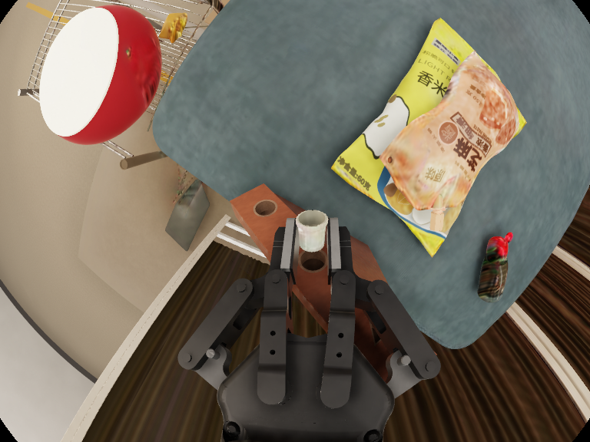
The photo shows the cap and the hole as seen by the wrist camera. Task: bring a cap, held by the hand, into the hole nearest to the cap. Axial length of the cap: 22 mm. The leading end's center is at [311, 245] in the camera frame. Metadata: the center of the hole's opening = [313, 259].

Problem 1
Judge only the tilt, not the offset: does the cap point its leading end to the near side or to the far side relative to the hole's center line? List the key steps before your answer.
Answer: If it were straight, the cap would be seen about 36° from end-on
It's seen about 49° from end-on
Its back end leans 49 - 36 = 13° to the far side, so its leading end points to the near side
=> near side

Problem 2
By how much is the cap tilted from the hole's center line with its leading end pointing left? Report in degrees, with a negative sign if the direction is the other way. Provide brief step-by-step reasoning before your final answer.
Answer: Leading end at [311, 245]
20 mm back along its center line: [310, 220]
If it were straight, that would be at [310, 225]
The difference has a component of 0.7 px right
At about 1.65 px/mm, that's 0.7 / 1.65 = 0.4 mm
Its back end leans asin(0.4 / 20) = 1° that way, so its leading end points left
=> 1
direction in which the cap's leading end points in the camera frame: [0.07, 0.82, 0.57]
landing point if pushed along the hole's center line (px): [312, 259]
